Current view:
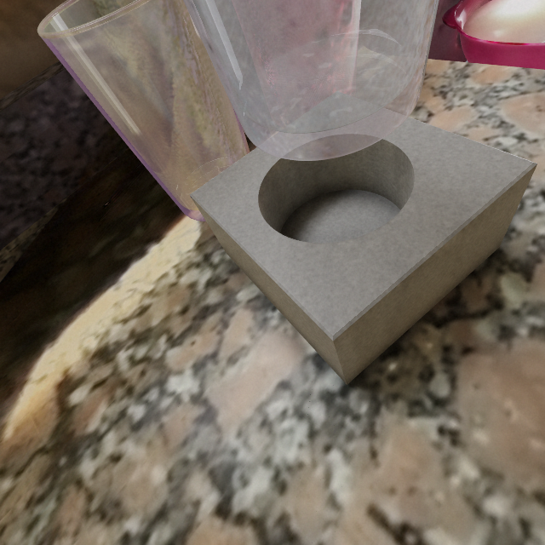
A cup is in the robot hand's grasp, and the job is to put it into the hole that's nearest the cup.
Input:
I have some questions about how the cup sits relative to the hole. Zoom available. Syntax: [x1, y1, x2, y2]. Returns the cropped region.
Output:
[140, 0, 480, 340]
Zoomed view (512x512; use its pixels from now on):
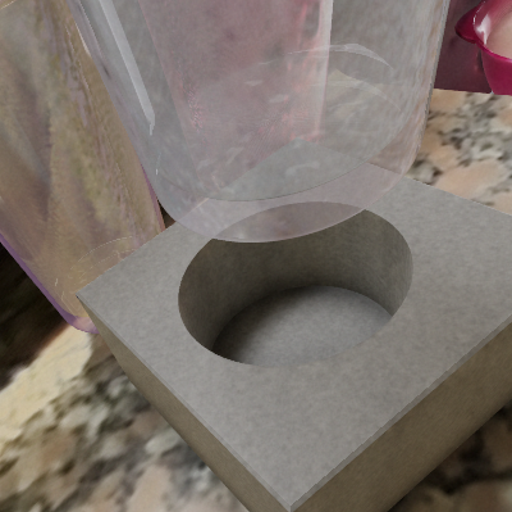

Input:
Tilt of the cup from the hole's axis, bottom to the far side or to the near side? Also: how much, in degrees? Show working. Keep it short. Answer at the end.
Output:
Bottom at (281, 156)
20 mm back along its center line: (267, 52)
If it were straight, that would be at (266, 50)
The difference has a component of 2.5 px to the near side
At about 2.36 px/mm, that's 2.5 / 2.36 = 1.1 mm
Its tail end leans asin(1.1 / 20) = 3° that way, so its bottom points to the far side
Final answer: Far side, 3 degrees

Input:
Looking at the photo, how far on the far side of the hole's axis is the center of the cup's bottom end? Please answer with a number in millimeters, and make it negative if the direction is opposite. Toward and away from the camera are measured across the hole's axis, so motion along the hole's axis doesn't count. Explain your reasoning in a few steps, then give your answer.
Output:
Bottom at (281, 156), hole at (288, 274)
Gap along the axis ≈ 32.6 mm
Pushed straight in, it lands at (298, 274)
Its miss has a component of 1.5 px to the near side
Scale that way ≈ 2.56 px/mm
Offset = 1.5 / 2.56 = 0.6 mm
Final answer: -0.6

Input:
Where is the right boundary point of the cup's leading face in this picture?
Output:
(417, 121)

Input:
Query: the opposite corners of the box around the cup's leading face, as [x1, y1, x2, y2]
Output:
[159, 81, 421, 248]

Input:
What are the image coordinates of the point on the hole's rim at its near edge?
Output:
(300, 364)

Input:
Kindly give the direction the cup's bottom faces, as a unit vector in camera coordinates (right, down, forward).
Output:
[0.26, 0.50, 0.82]
